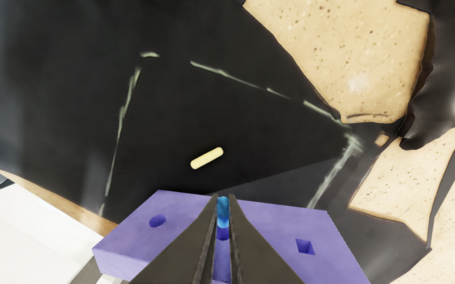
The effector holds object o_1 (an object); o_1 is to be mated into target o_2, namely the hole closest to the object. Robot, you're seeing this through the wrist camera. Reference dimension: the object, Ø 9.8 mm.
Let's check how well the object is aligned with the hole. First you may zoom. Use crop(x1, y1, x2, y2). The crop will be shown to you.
crop(170, 180, 270, 280)
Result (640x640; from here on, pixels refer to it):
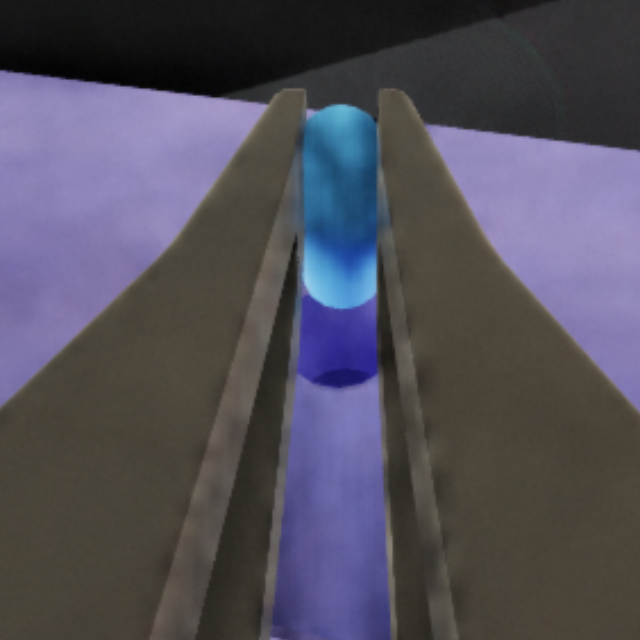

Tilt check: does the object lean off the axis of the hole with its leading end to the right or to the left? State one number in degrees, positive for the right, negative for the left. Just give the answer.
0

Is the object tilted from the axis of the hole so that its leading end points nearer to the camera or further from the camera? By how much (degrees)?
Further, 9 degrees

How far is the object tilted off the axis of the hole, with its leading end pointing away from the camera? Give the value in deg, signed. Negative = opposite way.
9

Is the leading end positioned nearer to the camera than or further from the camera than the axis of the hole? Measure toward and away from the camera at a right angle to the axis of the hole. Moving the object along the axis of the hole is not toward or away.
Nearer

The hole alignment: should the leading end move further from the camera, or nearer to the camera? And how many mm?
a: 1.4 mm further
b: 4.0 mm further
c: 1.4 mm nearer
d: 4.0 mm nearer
b

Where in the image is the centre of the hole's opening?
(340, 332)

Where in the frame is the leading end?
(343, 278)

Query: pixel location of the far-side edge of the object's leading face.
(342, 243)

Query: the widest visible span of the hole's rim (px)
118 px

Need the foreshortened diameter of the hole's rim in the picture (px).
103 px

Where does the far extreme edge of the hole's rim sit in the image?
(338, 283)

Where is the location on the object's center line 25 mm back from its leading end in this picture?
(339, 128)

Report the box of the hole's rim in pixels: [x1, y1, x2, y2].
[281, 282, 399, 388]

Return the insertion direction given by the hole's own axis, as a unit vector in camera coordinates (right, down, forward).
[0.02, 0.96, 0.28]

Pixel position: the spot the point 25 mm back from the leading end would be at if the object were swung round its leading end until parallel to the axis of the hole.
(337, 103)

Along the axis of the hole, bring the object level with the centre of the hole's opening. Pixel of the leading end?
(346, 359)
